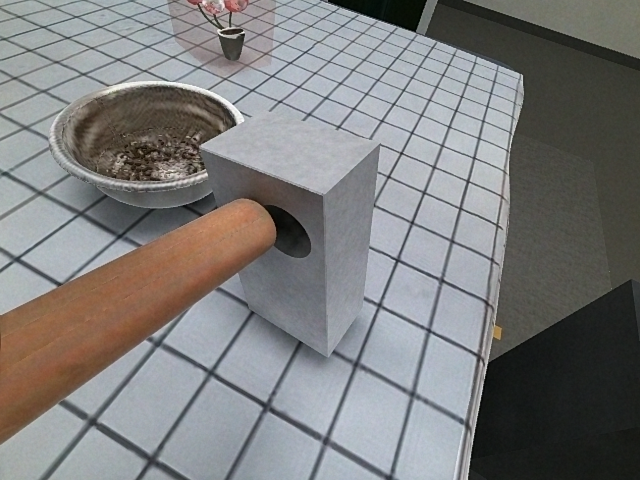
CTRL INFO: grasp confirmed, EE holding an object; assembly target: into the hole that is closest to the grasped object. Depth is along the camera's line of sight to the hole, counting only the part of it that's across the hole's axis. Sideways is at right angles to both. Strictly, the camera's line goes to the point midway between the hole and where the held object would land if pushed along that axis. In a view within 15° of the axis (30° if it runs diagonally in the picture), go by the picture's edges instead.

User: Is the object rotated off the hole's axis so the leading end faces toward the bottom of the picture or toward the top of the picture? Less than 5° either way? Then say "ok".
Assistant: down
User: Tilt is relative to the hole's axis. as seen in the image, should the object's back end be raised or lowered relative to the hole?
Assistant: it should be lowered.
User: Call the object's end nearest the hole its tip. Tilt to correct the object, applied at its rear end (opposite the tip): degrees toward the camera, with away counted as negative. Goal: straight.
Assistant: -11.4°
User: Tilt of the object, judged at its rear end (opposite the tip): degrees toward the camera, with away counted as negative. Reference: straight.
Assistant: 11.4°
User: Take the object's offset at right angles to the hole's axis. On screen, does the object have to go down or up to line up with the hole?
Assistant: Down
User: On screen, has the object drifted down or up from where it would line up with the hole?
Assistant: Up
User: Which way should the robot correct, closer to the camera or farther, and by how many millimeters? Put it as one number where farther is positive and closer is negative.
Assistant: -7.1 mm
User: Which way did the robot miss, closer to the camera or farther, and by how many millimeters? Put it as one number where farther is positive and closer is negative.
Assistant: +7.1 mm
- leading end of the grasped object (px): (255, 223)
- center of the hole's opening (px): (282, 232)
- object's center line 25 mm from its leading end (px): (213, 248)
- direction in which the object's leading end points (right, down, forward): [0.52, -0.44, 0.74]
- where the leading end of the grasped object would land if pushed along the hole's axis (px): (259, 219)
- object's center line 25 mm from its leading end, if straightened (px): (213, 257)
